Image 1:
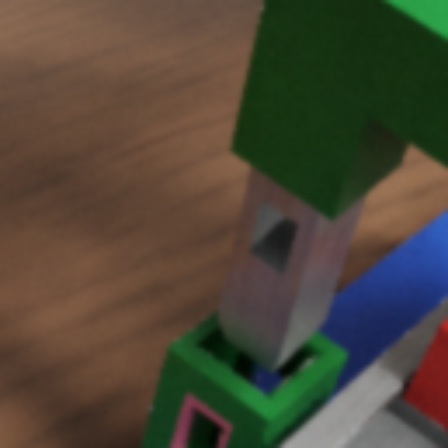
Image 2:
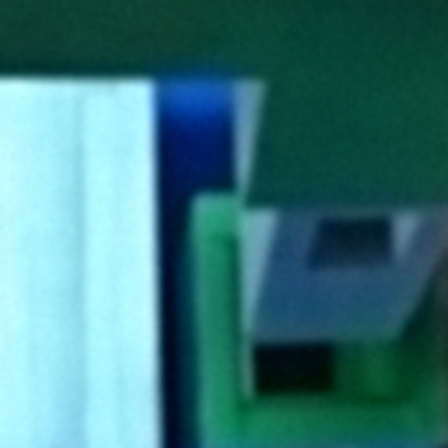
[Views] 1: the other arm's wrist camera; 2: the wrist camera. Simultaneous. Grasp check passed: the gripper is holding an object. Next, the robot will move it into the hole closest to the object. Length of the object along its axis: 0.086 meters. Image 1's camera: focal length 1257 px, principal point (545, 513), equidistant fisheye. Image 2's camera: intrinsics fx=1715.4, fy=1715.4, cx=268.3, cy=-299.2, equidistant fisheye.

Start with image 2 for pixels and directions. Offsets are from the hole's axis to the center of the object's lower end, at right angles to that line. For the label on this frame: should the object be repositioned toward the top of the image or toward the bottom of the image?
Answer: Bottom
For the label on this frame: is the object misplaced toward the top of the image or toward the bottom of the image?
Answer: Top
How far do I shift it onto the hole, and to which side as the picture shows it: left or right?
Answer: 2 mm to the right
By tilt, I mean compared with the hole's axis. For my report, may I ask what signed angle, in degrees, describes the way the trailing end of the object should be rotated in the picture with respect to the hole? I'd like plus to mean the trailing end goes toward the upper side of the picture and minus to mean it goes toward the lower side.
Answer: -9.5°
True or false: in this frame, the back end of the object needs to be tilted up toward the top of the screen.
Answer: False
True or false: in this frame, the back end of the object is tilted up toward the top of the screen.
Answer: True
